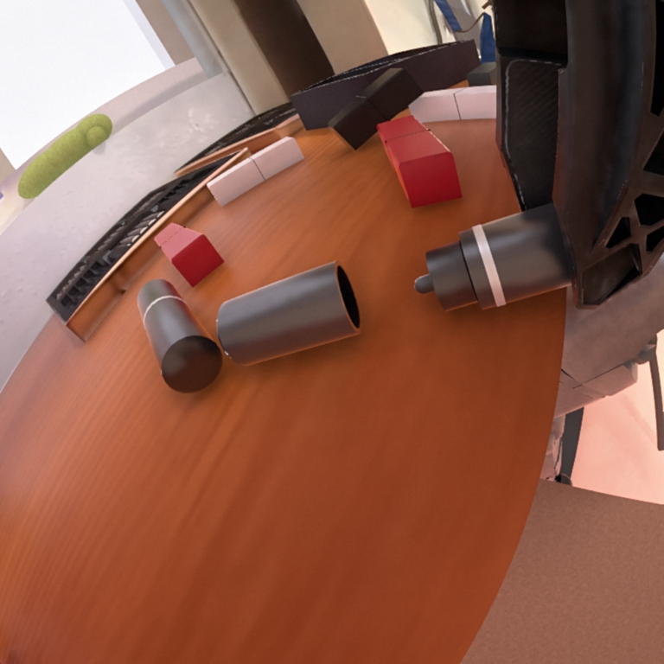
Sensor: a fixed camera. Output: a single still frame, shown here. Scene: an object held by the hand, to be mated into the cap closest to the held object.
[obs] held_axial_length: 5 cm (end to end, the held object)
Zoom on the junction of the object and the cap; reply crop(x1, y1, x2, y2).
crop(270, 190, 650, 570)
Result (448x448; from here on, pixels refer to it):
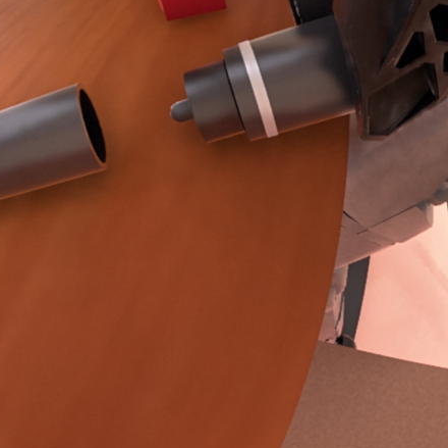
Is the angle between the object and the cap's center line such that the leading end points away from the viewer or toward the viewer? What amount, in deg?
14° away
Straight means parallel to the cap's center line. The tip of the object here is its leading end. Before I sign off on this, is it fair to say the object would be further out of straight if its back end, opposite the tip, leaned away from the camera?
No
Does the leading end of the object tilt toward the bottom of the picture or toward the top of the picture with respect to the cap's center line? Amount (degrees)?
1° down
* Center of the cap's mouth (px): (93, 125)
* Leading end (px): (170, 115)
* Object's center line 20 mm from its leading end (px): (253, 90)
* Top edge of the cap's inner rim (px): (81, 88)
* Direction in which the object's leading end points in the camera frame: [-0.83, 0.24, 0.50]
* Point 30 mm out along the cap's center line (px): (217, 87)
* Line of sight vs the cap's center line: 79°
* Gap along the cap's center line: 17.8 mm
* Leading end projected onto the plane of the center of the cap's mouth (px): (98, 137)
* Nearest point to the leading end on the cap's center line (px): (166, 103)
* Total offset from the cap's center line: 3.8 mm
